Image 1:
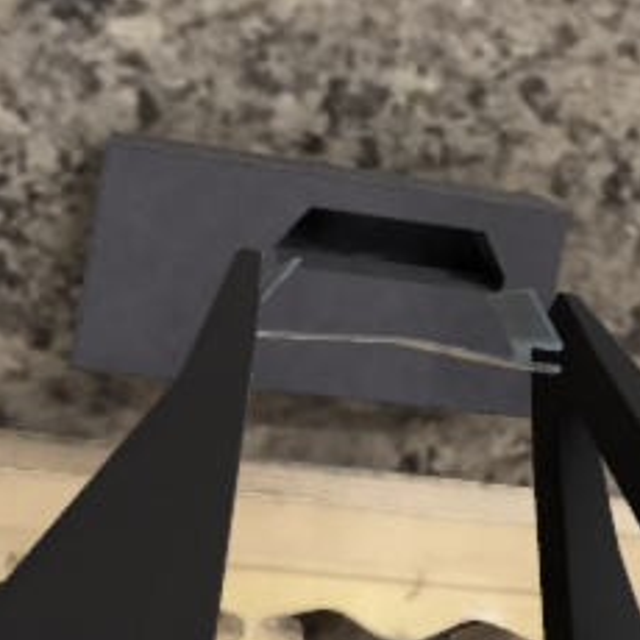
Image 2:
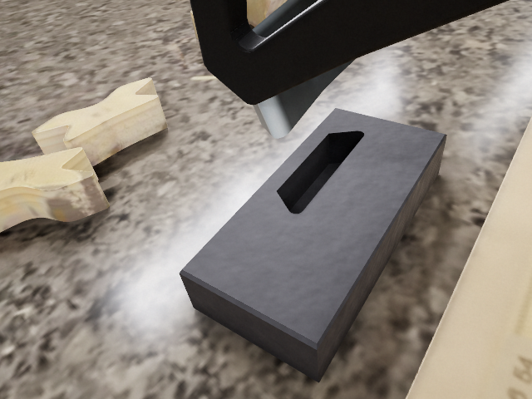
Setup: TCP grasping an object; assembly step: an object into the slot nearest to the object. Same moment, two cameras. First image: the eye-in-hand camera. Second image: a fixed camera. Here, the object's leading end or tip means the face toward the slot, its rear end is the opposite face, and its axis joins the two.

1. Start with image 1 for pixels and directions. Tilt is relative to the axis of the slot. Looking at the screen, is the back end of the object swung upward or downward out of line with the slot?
upward

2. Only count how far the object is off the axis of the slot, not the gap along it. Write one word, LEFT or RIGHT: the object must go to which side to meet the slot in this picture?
RIGHT

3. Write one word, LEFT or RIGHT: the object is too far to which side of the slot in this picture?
LEFT

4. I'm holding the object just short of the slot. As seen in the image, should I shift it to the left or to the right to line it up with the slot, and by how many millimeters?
To the right, 8.6 mm

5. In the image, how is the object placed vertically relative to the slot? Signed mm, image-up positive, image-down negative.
-1.9 mm

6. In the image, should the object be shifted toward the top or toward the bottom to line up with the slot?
Toward the top
